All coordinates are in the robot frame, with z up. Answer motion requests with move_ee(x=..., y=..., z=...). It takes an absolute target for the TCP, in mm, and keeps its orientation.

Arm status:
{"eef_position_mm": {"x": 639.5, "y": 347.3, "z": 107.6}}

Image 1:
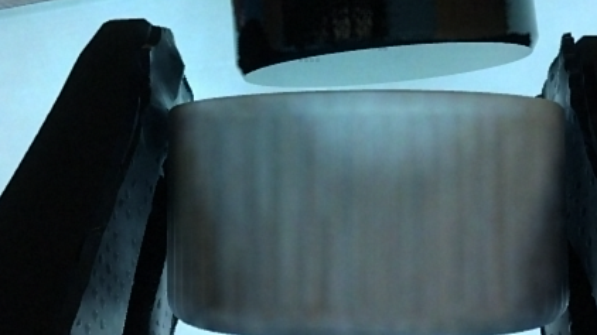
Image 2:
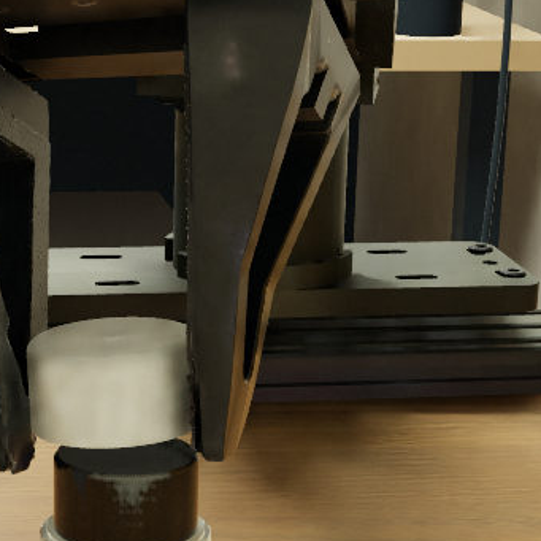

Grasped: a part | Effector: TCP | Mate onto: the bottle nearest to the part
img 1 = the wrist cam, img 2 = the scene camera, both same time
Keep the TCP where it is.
move_ee(x=639.5, y=347.3, z=107.6)
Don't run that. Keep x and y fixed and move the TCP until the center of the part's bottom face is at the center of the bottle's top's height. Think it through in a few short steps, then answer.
Now at {"x": 639.5, "y": 347.3, "z": 107.6}
Move by {"x": 0.0, "y": 0.0, "z": -3.8}
x: 639.5 + 0.0 = 639.5
y: 347.3 + 0.0 = 347.3
z: 107.6 - 3.8 = 103.8
=> move_ee(x=639.5, y=347.3, z=103.8)
